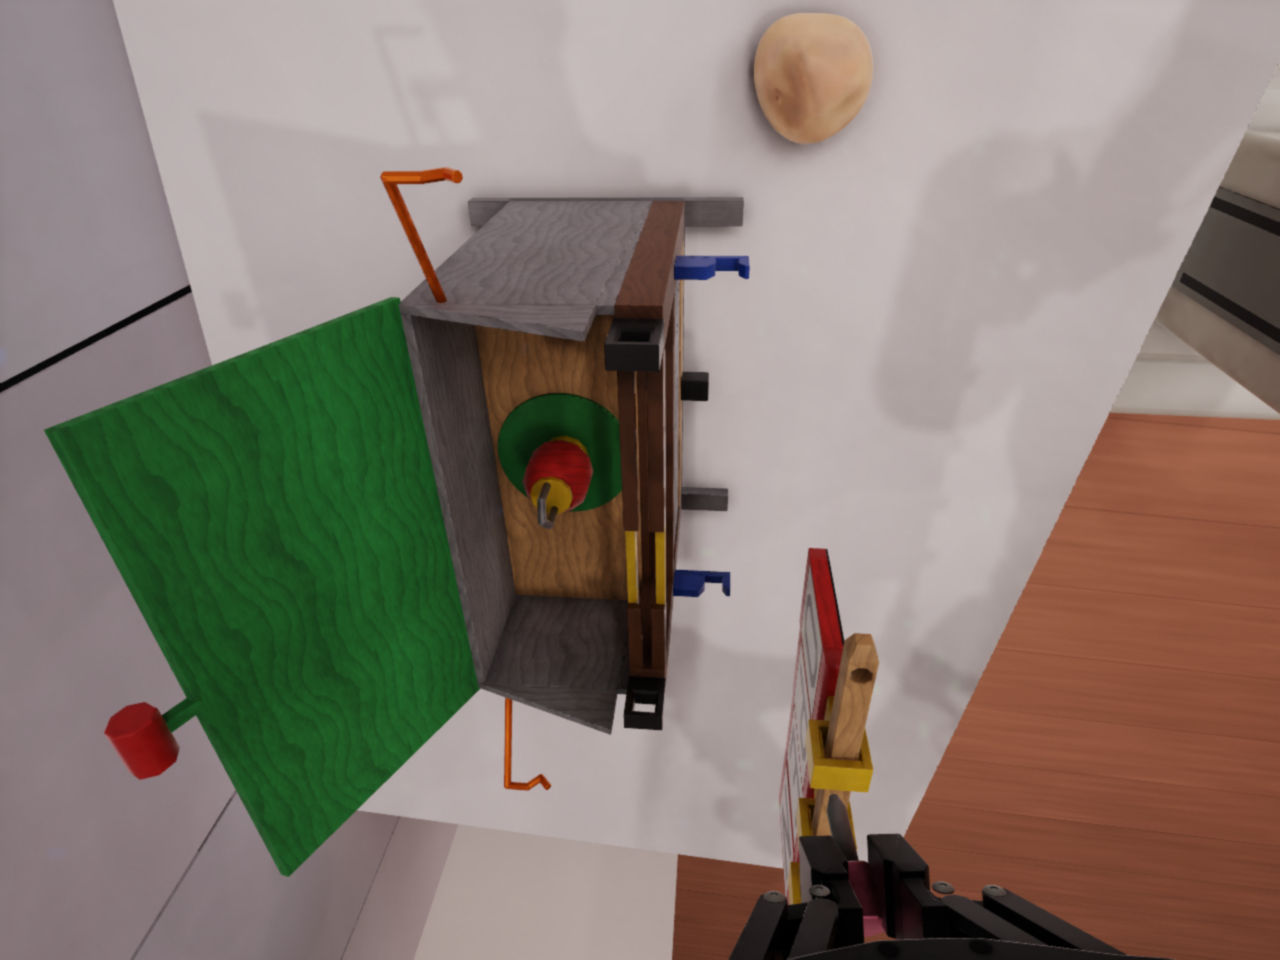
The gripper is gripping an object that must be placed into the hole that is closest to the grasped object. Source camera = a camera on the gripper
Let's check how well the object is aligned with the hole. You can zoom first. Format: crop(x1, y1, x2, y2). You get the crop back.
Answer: crop(570, 570, 960, 960)
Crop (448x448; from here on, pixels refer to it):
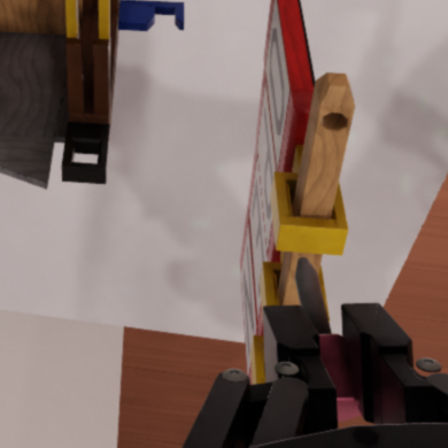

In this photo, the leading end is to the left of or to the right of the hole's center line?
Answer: Left

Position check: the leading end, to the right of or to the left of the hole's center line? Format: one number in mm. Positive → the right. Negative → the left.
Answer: -13.1

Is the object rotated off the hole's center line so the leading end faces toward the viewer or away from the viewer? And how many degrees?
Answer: Toward, 9°

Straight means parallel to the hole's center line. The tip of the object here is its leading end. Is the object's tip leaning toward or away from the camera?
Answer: It's leaning toward the camera.

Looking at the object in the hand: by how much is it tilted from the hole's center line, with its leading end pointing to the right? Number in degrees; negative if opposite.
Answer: -4

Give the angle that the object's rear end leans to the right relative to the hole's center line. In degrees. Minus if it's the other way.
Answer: 4

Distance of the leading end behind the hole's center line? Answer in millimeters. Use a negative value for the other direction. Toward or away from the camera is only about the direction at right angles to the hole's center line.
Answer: 5.0

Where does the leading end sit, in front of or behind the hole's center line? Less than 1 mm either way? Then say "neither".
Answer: Behind

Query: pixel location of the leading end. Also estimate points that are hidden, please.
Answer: [302, 258]

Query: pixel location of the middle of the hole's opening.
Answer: [334, 121]

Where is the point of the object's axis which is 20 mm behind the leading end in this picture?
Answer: [322, 349]

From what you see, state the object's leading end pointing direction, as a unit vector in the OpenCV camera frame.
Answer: [-0.02, -0.66, 0.75]

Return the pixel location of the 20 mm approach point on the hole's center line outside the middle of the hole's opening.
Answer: [347, 185]

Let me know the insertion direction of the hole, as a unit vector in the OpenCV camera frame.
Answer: [0.10, -0.54, 0.83]

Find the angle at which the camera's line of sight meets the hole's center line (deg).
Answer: 48°

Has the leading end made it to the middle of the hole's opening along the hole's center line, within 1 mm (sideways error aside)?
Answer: No

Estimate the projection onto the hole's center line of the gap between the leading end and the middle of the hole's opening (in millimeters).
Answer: 35.3 mm

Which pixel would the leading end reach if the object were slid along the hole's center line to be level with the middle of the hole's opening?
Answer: [286, 139]

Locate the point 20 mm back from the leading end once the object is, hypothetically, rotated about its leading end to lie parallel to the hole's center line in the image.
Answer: [313, 343]
